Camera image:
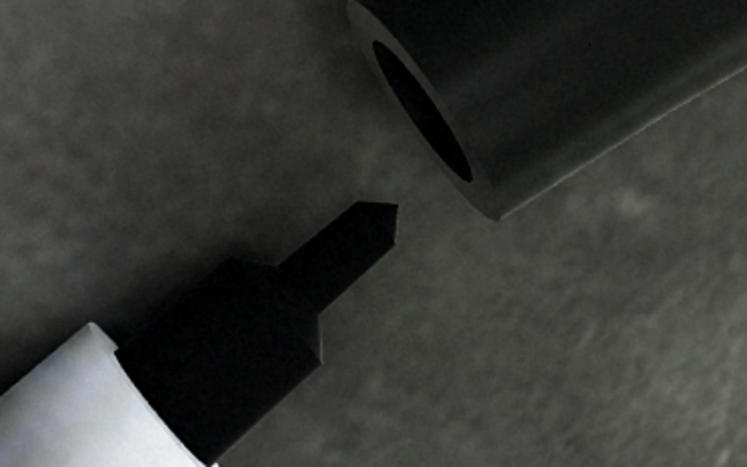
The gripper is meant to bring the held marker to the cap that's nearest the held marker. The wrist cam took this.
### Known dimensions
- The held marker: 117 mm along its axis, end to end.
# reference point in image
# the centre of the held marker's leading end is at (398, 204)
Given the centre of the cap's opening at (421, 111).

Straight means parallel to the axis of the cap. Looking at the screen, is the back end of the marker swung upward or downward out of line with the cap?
downward

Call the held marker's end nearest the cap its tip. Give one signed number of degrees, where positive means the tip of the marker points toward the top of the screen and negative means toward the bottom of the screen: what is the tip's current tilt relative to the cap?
6

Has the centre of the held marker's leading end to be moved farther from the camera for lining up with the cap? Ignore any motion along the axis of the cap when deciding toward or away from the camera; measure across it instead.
no

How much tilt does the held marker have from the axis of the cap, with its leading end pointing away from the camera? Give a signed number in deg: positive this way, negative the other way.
2

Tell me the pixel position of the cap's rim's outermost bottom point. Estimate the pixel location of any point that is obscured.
(470, 182)

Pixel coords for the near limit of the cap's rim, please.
(432, 100)

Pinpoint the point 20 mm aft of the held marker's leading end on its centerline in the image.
(173, 399)

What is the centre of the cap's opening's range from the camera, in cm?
8.4 cm

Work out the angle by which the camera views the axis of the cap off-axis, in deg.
81°

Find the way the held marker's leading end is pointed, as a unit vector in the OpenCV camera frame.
[0.76, -0.64, 0.12]

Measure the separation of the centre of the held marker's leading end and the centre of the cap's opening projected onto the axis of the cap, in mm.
3 mm

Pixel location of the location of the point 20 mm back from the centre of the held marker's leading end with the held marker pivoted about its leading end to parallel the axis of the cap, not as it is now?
(154, 371)
